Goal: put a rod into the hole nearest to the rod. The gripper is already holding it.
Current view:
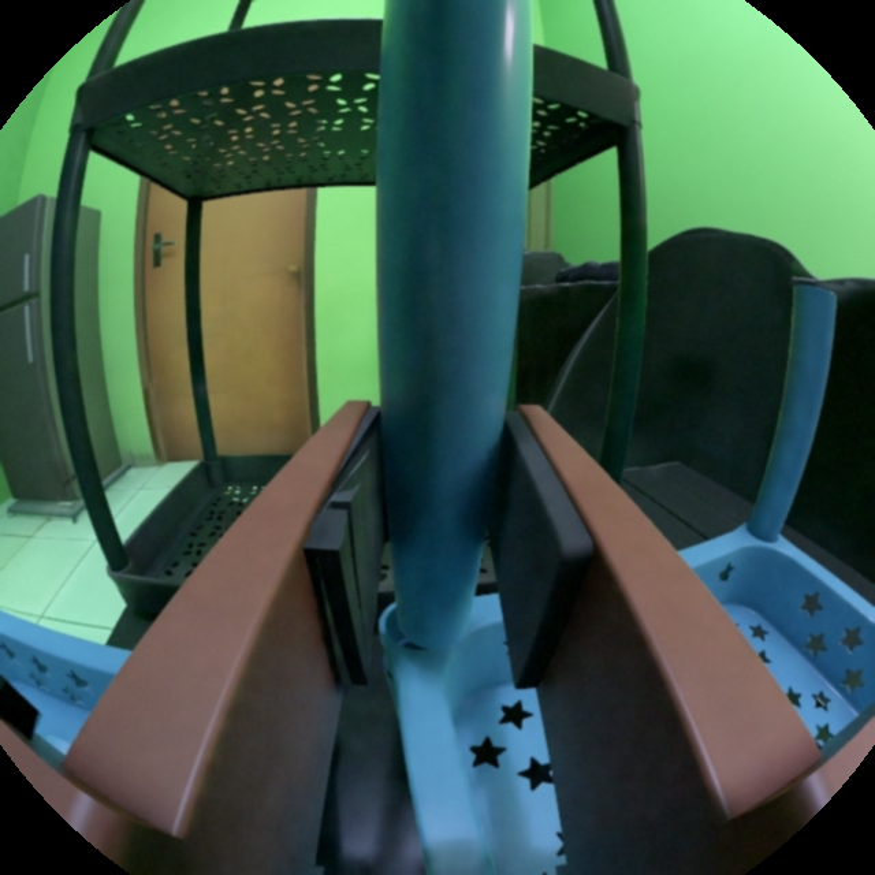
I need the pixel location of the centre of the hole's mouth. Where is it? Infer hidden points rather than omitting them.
(419, 623)
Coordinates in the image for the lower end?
(433, 621)
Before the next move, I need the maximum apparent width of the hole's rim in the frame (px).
68 px
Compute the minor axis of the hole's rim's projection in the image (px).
49 px
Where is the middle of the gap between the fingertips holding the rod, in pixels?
(441, 474)
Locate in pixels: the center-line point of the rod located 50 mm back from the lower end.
(441, 446)
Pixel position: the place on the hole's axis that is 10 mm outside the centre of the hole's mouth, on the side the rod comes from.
(418, 599)
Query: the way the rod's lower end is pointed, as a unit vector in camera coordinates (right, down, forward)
[-0.03, 0.88, 0.46]
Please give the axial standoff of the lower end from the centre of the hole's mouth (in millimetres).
10.6 mm
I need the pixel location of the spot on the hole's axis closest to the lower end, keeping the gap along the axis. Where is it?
(418, 597)
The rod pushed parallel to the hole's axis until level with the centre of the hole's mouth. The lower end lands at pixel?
(432, 646)
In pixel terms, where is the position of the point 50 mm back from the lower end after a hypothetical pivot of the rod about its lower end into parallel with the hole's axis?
(437, 429)
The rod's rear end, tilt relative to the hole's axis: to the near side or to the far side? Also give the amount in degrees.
Near side, 8°
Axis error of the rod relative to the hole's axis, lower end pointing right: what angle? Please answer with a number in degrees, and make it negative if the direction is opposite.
-1
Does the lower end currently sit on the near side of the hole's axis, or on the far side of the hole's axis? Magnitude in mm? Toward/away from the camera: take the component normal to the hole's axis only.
Near side, 8.8 mm
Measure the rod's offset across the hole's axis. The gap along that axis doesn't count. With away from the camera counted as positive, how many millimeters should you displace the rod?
8.8 mm
